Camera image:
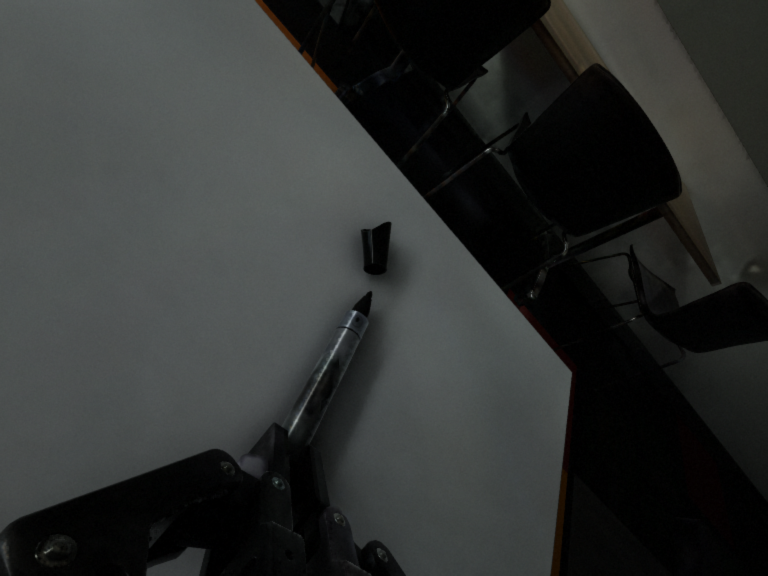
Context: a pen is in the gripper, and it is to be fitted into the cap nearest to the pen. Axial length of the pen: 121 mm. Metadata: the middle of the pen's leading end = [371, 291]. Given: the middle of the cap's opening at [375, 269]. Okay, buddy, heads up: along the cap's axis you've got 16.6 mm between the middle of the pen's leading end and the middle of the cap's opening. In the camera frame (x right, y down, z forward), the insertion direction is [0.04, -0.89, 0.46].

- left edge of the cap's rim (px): [364, 268]
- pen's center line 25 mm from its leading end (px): [355, 320]
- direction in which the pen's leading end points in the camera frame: [0.34, -0.69, 0.64]
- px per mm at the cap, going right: 1.5
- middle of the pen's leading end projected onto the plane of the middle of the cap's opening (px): [372, 269]

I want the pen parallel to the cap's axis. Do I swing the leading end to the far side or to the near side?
near side

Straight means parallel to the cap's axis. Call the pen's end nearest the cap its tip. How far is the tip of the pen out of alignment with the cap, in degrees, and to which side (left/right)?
18.7 degrees, right

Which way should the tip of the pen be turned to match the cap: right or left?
Left
